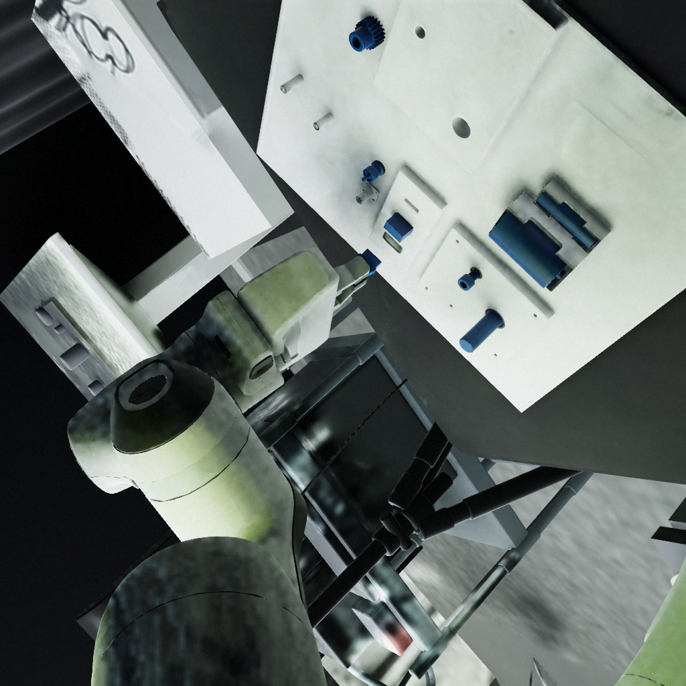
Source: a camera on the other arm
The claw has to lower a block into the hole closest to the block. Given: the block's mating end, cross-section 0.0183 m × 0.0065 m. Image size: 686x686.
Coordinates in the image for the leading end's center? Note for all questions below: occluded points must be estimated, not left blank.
(374, 256)
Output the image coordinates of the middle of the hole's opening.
(392, 242)
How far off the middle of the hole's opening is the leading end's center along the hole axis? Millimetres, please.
23.0 mm
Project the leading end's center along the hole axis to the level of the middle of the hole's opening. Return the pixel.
(390, 242)
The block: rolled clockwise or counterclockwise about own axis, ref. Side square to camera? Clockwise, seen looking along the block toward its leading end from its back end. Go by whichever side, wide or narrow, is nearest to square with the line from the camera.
Counterclockwise
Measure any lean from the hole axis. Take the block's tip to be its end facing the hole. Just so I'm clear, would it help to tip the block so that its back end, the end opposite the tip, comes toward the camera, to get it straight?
Yes
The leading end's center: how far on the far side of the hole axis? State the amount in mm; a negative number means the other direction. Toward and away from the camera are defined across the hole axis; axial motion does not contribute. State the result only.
2.1
